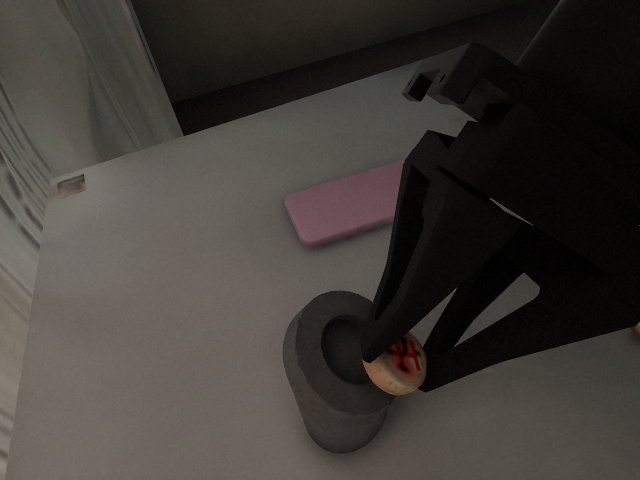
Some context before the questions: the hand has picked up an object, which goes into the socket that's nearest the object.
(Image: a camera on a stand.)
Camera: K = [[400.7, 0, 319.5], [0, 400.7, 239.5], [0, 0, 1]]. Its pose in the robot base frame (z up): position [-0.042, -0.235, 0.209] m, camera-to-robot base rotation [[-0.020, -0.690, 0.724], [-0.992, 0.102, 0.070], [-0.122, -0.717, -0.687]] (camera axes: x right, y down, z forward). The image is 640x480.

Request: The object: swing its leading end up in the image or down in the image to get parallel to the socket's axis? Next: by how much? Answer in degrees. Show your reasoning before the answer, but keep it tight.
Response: Leading end at (387, 363)
10 mm back along its center line: (402, 353)
If it were straight, that would be at (401, 356)
The difference has a component of 2.3 px up in the image
At about 2.71 px/mm, that's 2.3 / 2.71 = 0.8 mm
Its tail end leans asin(0.8 / 10) = 5° that way, so its leading end points down in the image
Answer: 5° up

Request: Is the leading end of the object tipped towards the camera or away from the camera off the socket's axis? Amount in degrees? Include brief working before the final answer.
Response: If it were straight, the object would be seen about 38° from end-on
It's seen about 44° from end-on
Its tail end leans 44 - 38 = 6° away from the camera, so its leading end points towards the camera
Answer: 6° towards

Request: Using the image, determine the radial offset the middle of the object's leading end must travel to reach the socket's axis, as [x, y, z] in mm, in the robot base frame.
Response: [7.9, 7.3, 6.6]

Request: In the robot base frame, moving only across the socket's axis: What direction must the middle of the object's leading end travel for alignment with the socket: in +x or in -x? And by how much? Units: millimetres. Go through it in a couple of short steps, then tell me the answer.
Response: Move down in the image ≈ -12.2 mm, along [-0.80, -0.40, -0.45]
Move away from the camera ≈ -3.3 mm, along [0.57, -0.75, -0.34]
x: -12.2 × -0.8 + -3.3 × 0.57 = 7.9 mm
Answer: 7.9 mm +x

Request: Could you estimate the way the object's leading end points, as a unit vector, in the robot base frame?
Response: [0.08, 0.56, -0.82]

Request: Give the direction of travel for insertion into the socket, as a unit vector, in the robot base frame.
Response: [0.20, 0.53, -0.82]

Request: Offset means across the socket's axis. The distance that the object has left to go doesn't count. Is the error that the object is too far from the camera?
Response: Yes

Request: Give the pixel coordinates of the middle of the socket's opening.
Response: (353, 348)

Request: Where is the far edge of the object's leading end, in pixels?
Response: (406, 352)

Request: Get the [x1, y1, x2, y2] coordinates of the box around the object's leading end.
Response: [360, 333, 414, 396]

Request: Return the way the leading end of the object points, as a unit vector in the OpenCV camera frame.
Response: [-0.46, 0.59, 0.66]

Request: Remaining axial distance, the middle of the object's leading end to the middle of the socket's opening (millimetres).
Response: 11.5 mm

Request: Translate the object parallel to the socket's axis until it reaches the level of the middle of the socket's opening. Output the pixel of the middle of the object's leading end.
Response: (372, 371)

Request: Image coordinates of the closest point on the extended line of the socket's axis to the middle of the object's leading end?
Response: (367, 339)
